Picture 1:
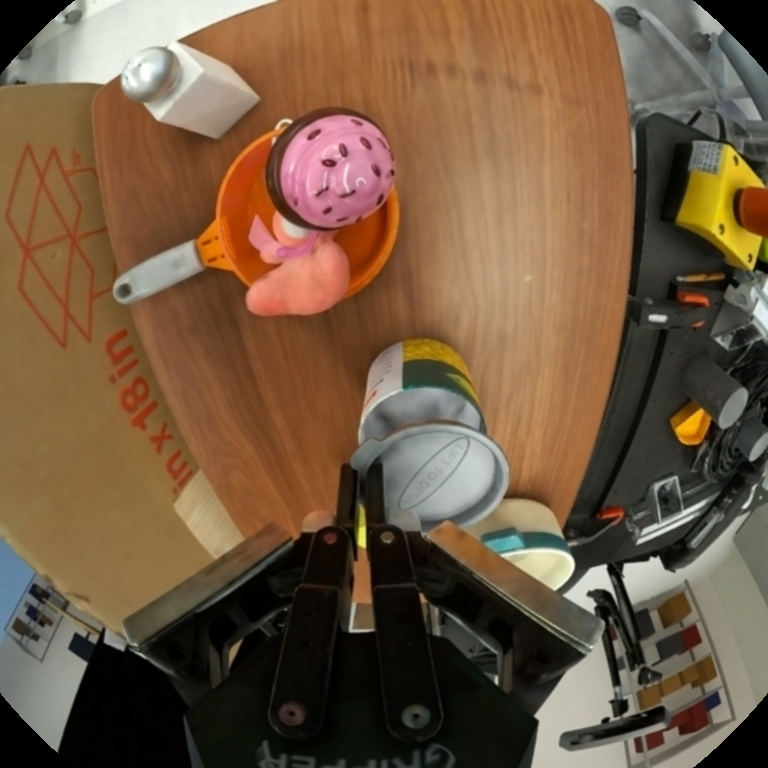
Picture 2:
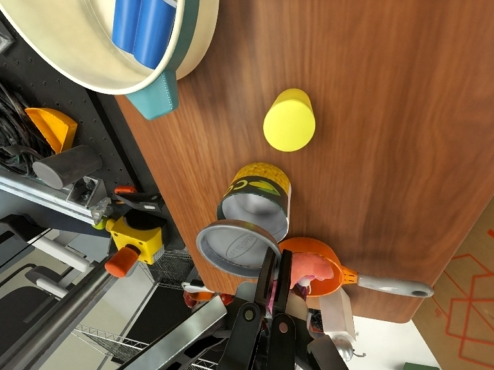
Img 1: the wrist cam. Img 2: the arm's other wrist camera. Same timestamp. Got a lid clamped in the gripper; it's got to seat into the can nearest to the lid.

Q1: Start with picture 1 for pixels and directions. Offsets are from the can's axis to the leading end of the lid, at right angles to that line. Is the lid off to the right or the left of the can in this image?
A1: The right
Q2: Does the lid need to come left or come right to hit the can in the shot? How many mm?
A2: Left, 2.7 mm
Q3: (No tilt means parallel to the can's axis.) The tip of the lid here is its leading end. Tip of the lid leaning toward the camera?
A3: No
